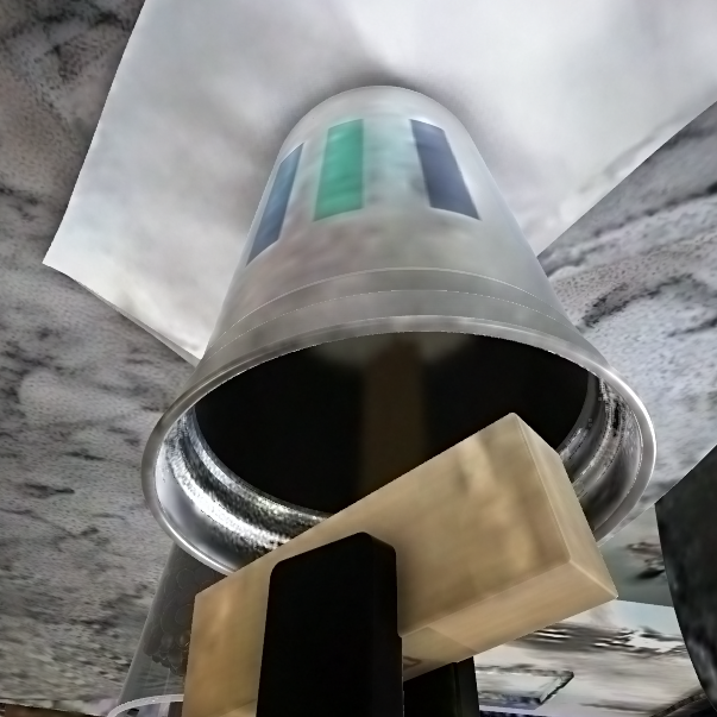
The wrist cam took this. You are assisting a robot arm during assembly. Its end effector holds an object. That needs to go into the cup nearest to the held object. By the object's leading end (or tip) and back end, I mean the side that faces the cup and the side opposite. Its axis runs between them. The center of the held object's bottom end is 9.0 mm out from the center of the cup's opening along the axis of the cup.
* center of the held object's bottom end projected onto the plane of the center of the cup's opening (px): (358, 488)
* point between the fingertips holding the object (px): (370, 576)
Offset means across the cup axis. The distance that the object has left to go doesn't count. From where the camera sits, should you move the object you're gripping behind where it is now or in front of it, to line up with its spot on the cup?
Behind
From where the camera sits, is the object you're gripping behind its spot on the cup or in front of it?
In front
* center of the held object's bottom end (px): (358, 530)
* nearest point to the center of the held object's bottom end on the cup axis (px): (393, 544)
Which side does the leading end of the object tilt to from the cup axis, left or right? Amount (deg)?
5° left
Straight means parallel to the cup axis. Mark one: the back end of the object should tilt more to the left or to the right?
left
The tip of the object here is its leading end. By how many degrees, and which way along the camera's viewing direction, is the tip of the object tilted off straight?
4° away from the camera
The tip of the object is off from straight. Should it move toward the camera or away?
toward
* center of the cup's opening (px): (391, 502)
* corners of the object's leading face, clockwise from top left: (194, 593), (513, 409), (559, 453), (248, 616)
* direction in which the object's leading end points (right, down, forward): [-0.06, -0.67, 0.74]
